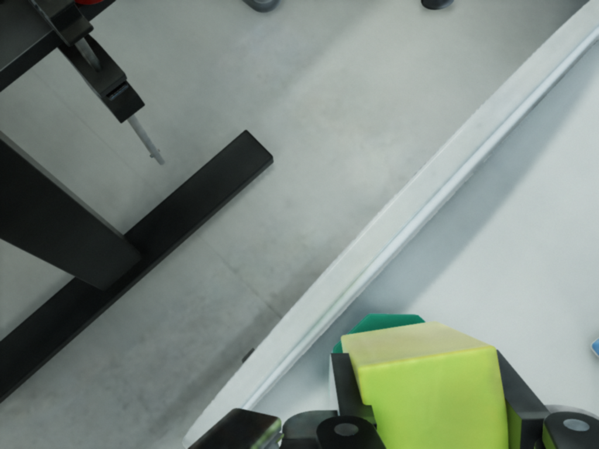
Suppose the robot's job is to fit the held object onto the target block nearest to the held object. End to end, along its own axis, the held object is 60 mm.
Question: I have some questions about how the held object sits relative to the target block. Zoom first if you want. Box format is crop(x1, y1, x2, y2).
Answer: crop(260, 199, 510, 449)
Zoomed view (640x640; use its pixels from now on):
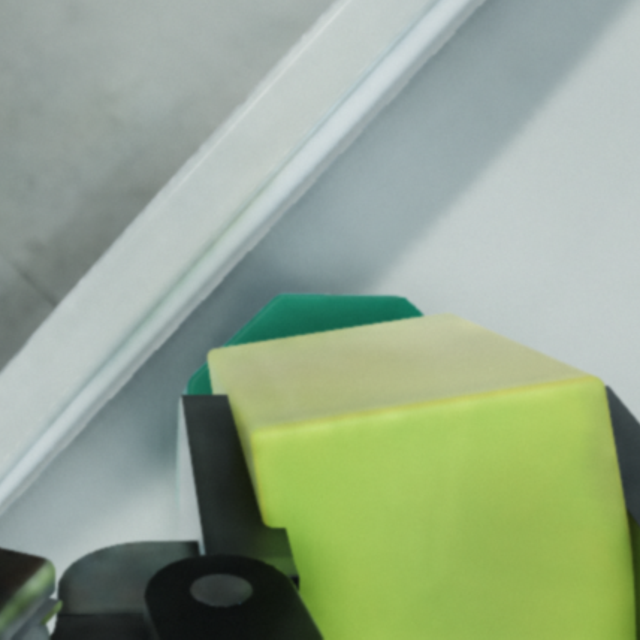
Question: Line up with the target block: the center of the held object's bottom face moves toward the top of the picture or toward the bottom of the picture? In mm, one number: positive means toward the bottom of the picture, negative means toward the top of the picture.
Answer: 0
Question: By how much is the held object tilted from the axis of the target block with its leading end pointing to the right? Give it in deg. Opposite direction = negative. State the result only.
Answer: -1
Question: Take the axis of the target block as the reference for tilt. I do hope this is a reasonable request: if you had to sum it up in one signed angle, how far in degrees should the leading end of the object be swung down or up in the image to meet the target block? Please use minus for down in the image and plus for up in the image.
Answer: -11°
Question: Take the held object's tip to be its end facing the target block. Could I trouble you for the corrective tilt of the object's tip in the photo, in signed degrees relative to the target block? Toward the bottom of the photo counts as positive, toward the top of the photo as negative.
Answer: +11°
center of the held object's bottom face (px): [349, 452]
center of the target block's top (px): [343, 450]
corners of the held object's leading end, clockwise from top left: [205, 349], [453, 310], [494, 556], [244, 595]
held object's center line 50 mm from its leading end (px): [433, 550]
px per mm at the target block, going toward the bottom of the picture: 8.5
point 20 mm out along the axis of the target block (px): [366, 444]
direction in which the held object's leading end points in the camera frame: [0.00, 0.06, 1.00]
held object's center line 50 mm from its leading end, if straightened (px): [420, 436]
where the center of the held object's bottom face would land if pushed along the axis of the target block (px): [344, 453]
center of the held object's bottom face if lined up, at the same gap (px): [348, 449]
